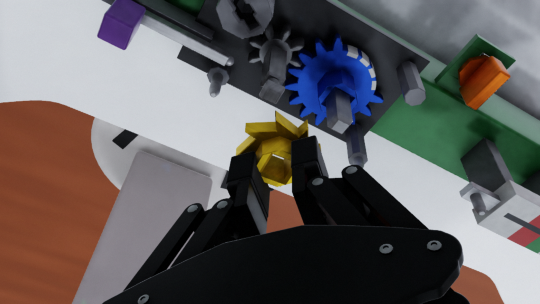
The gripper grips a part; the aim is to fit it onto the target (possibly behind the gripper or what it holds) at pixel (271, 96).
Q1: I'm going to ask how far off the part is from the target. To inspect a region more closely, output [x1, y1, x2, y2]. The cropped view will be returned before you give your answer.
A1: [240, 40, 390, 190]
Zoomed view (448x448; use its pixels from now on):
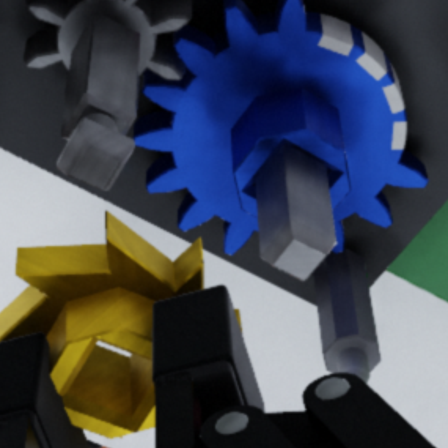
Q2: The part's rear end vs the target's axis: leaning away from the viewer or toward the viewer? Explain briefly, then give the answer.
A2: Leading end at (113, 314)
10 mm back along its center line: (114, 364)
If it were straight, that would be at (110, 366)
The difference has a component of 1.8 px toward the viewer
At about 6.31 px/mm, that's 1.8 / 6.31 = 0.3 mm
Its rear end leans asin(0.3 / 10) = 2° that way, so its leading end points away from the viewer
Final answer: Toward
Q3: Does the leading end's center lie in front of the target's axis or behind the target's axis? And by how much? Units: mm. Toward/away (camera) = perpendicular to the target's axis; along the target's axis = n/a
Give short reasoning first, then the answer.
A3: Leading end at (113, 314), target at (94, 168)
Gap along the axis ≈ 19.3 mm
Pushed straight on, it lands at (119, 226)
Its miss has a component of 56.5 px away from the viewer
Scale that way ≈ 6.21 px/mm
Offset = 56.5 / 6.21 = 9.1 mm
Final answer: 9.1 mm behind
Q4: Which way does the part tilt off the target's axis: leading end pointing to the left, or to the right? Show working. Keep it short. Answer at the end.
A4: Leading end at (113, 314)
10 mm back along its center line: (114, 364)
If it were straight, that would be at (110, 366)
The difference has a component of 4.2 px to the right
At about 8.28 px/mm, that's 4.2 / 8.28 = 0.5 mm
Its rear end leans asin(0.5 / 10) = 3° that way, so its leading end points to the left
Final answer: Left
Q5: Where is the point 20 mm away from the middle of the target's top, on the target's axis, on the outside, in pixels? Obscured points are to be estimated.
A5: (86, 257)
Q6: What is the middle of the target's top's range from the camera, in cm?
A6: 18.9 cm
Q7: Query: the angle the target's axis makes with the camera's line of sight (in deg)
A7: 33
